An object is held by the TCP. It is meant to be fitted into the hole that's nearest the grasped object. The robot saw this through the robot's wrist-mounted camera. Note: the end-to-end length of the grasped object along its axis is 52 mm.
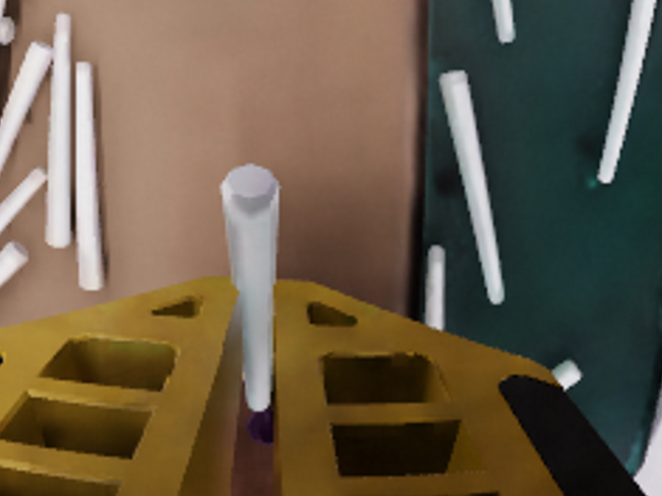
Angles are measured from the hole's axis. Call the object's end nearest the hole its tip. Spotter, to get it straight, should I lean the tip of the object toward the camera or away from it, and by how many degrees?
Toward the camera, 2°
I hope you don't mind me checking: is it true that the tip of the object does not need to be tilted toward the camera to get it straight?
No
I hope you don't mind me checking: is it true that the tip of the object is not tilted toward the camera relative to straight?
Yes
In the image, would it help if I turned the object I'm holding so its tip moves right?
Yes
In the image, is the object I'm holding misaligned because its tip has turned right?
No
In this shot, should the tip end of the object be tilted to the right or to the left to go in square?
It should be tilted to the right.
